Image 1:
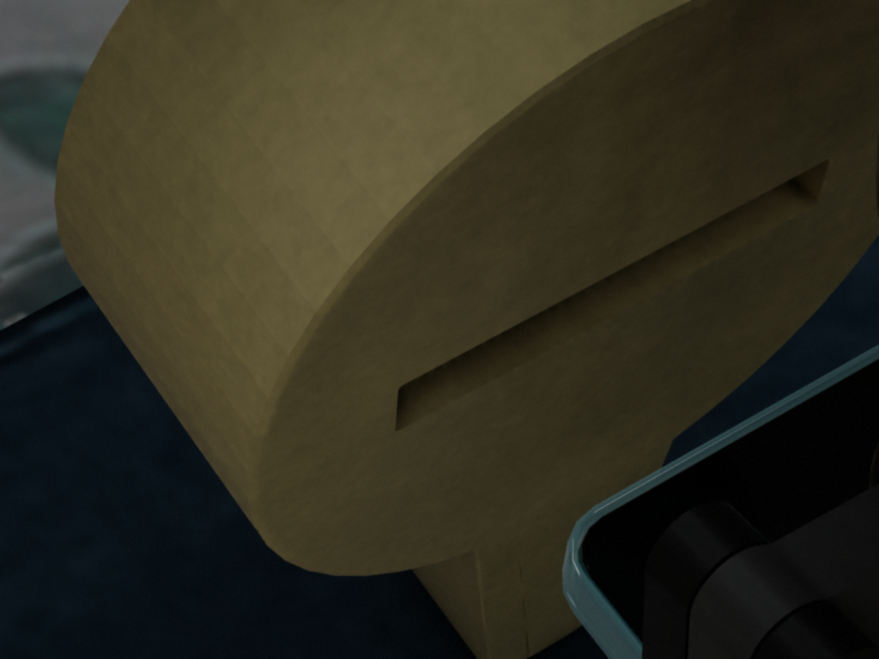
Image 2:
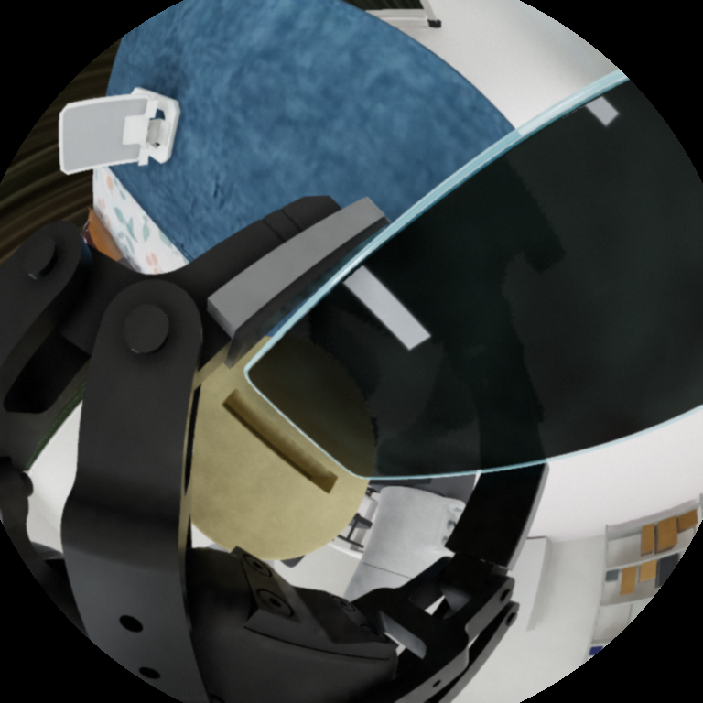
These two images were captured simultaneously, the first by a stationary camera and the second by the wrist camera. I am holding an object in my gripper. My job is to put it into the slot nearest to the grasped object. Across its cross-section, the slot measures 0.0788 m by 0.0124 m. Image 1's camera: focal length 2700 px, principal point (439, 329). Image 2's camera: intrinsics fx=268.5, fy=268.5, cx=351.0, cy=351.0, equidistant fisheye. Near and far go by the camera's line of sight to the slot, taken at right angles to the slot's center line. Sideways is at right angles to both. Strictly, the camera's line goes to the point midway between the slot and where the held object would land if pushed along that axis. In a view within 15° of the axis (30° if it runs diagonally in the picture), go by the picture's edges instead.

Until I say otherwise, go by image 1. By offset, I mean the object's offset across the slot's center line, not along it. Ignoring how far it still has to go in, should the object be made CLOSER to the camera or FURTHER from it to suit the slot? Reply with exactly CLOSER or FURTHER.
CLOSER
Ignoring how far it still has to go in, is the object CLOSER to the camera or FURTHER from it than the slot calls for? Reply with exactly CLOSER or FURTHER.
FURTHER
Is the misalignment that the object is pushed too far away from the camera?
Yes
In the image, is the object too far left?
No
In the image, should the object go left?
Yes
